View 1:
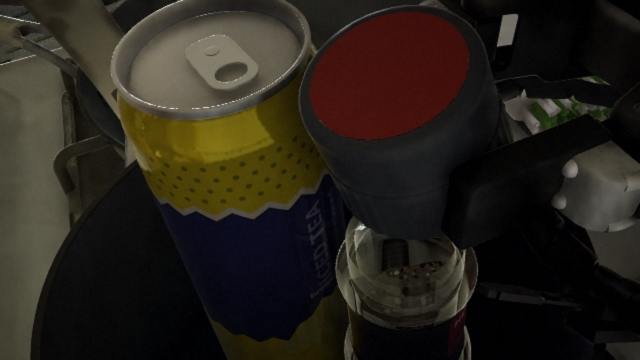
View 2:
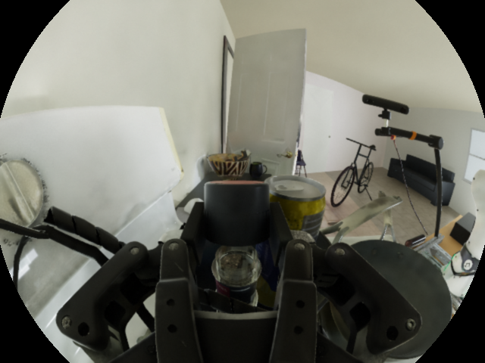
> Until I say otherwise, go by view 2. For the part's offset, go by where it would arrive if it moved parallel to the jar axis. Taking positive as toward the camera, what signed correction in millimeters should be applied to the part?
-6 mm
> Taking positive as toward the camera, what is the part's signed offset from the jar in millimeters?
+6 mm
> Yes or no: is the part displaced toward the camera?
Yes
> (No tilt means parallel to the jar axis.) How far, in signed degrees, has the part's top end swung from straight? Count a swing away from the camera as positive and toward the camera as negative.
+17°
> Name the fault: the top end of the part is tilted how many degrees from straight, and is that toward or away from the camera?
17 degrees away from the camera
